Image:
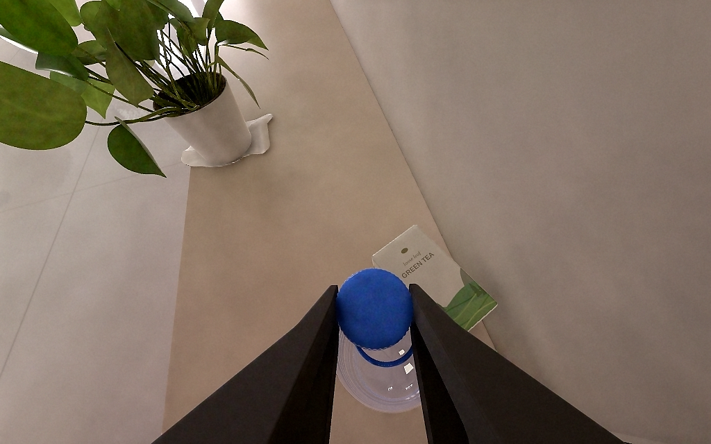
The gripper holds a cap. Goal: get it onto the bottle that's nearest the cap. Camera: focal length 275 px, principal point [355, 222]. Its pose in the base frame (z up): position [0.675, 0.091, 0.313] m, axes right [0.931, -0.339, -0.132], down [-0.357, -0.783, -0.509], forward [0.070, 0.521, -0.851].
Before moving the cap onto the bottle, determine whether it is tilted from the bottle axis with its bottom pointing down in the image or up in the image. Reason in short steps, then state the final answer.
Bottom at [373, 309]
10 mm back along its center line: [374, 307]
If it were straight, that would be at [371, 303]
The difference has a component of 3.5 px down in the image
At about 2.74 px/mm, that's 3.5 / 2.74 = 1.3 mm
Its tail end leans asin(1.3 / 10) = 7° that way, so its bottom points up in the image
Answer: up

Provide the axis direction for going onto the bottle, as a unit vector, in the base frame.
[0.00, 0.00, -1.00]

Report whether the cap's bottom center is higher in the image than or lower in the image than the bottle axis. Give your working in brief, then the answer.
Bottom at [373, 309], bottle at [383, 325]
Gap along the axis ≈ 7.0 mm
Pushed straight on, it lands at [374, 313]
Its miss has a component of 11.5 px up in the image
Scale that way ≈ 2.49 px/mm
Offset = 11.5 / 2.49 = 4.6 mm
Answer: higher

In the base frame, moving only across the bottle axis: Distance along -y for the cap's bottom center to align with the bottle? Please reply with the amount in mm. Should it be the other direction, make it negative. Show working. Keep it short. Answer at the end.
Move right ≈ 3.5 mm, along [0.94, -0.34, 0.00]
Move down in the image ≈ 4.6 mm, along [-0.34, -0.94, 0.00]
y: 3.5 × -0.34 + 4.6 × -0.94 = -5.5 mm
Answer: 5.5

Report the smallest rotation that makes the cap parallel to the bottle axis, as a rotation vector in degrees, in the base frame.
[-9, -2, 0]

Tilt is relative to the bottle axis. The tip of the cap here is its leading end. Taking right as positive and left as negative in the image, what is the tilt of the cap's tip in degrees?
-5°

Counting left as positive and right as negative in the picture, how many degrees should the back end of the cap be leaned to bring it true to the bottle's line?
5°

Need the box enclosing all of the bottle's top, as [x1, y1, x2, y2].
[353, 294, 415, 359]

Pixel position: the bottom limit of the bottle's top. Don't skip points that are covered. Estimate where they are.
[385, 359]

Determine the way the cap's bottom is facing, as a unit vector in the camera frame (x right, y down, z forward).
[0.05, 0.40, 0.92]

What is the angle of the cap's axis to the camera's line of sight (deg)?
6

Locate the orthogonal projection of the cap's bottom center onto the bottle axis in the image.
[383, 321]
